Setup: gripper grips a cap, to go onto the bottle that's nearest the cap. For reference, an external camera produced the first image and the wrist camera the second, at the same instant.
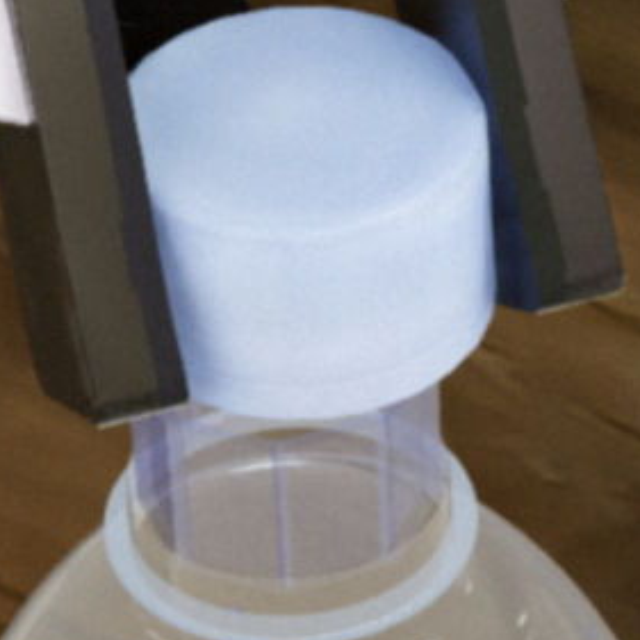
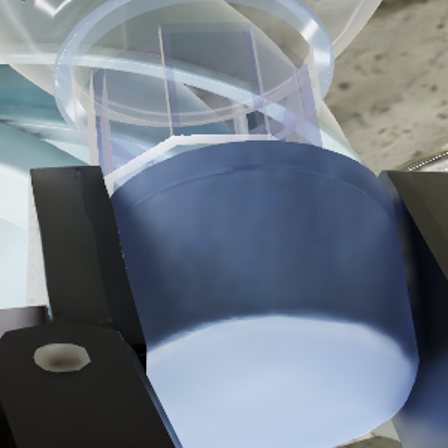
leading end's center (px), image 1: [307, 297]
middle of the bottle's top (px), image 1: [281, 353]
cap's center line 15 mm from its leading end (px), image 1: [297, 148]
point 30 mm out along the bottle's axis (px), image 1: [263, 43]
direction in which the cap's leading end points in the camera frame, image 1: [0.00, 0.75, 0.66]
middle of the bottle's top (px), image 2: [210, 205]
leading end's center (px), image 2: [243, 228]
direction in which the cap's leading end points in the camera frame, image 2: [-0.03, -0.77, 0.63]
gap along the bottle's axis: 0.004 m
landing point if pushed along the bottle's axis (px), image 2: [239, 197]
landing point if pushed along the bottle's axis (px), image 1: [309, 336]
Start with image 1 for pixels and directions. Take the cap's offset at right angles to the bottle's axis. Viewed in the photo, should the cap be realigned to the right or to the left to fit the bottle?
Left
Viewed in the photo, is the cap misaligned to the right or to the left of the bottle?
Right
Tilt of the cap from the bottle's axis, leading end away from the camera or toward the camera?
away
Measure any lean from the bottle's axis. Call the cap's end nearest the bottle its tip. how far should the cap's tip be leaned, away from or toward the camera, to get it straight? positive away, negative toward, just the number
-2.0°
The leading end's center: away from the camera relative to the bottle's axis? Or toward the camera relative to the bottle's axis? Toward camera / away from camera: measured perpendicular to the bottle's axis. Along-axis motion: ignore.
away
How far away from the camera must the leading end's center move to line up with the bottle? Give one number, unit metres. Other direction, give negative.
-0.002
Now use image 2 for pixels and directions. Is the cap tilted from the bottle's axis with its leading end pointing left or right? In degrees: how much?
right, 1.4°
